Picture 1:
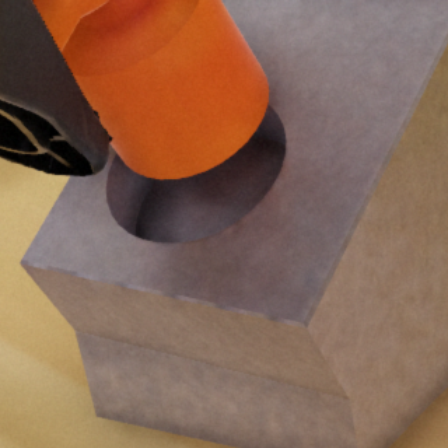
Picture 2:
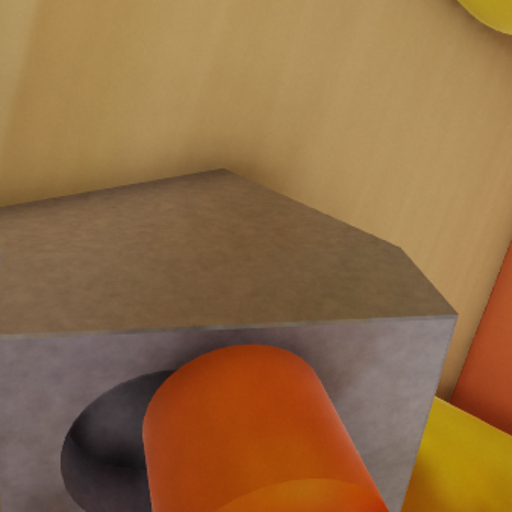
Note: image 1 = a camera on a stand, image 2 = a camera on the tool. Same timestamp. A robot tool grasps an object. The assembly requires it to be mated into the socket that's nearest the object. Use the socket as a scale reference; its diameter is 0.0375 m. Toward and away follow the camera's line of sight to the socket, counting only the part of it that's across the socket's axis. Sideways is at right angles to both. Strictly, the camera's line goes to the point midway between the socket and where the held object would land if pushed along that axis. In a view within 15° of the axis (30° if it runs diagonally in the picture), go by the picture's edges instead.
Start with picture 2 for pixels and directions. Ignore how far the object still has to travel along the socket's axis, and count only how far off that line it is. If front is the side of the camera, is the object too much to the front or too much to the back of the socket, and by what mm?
Too much to the front, 3.9 mm.
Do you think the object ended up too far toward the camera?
Yes
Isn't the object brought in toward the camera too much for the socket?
Yes
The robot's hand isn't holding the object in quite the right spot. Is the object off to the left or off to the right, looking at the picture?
It's off to the right.
